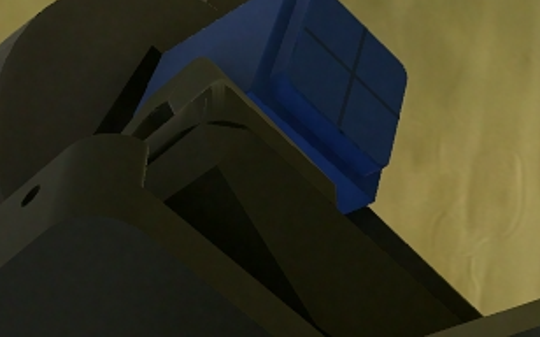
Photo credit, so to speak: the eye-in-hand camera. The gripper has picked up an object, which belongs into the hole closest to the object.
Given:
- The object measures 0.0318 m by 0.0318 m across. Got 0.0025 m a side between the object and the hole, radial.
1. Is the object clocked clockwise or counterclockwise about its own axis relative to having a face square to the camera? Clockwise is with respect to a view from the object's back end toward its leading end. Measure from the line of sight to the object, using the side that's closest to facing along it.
counterclockwise
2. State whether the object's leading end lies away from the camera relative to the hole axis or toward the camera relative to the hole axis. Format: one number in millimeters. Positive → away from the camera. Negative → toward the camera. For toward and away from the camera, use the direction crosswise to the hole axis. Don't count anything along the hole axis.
-0.3
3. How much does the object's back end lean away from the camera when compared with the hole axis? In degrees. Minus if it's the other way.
5.5
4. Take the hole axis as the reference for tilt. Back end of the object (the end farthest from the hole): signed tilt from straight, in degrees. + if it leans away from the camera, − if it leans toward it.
5.5°
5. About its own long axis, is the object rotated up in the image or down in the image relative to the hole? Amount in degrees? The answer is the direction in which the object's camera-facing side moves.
4.0° down
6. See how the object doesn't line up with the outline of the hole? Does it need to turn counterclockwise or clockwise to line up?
clockwise
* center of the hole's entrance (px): (179, 163)
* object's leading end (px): (194, 156)
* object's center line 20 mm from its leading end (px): (263, 121)
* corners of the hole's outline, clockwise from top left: (152, 44), (272, 155), (208, 289), (68, 172)
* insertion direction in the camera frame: [-0.67, 0.36, 0.65]
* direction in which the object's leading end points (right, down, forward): [-0.72, 0.39, 0.58]
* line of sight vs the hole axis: 40.0°
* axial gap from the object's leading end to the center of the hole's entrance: 5.6 mm
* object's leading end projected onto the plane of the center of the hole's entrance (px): (178, 164)
